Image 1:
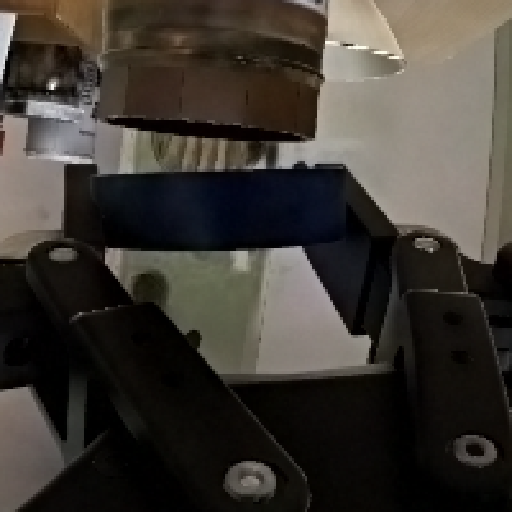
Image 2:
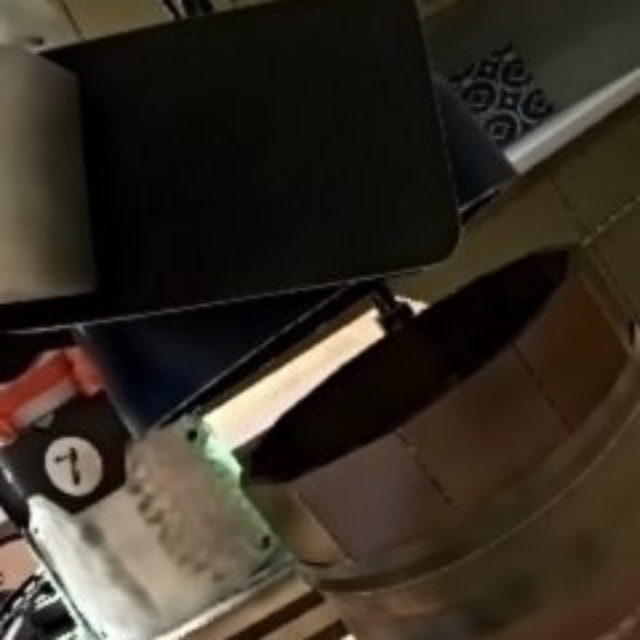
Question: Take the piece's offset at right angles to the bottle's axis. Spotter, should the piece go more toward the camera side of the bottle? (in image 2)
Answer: Yes
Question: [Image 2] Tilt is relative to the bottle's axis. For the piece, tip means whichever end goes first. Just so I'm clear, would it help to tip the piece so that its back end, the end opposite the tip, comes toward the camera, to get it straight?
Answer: Yes
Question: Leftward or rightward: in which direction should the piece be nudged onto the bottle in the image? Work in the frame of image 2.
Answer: Rightward
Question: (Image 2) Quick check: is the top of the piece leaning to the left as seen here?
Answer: Yes.
